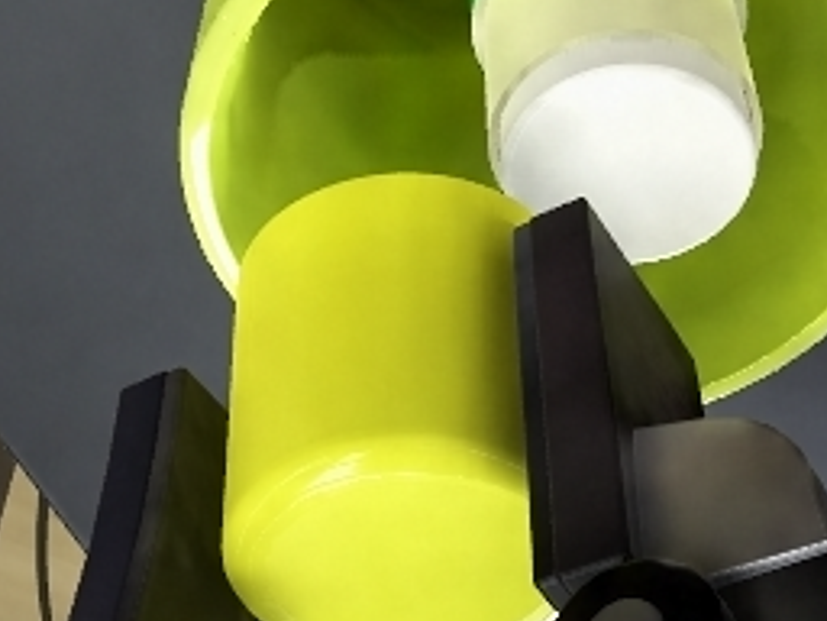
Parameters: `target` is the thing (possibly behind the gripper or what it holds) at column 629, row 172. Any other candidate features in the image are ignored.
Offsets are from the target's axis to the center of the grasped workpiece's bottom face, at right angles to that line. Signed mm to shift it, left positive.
-21.8 mm
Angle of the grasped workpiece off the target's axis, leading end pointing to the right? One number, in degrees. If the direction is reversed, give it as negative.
-2
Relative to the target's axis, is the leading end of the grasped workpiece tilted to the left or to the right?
Left
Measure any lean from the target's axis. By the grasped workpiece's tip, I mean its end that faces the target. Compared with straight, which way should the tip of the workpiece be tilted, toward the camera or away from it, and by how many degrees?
Away from the camera, 5°
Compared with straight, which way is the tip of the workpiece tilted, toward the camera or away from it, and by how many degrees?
Toward the camera, 5°
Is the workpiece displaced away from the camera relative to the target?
Yes
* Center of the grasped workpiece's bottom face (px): (403, 291)
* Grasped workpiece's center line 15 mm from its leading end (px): (408, 423)
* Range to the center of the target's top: 16.4 cm
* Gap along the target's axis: 12.7 mm
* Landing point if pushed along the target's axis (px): (406, 203)
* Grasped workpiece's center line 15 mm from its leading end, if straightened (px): (400, 412)
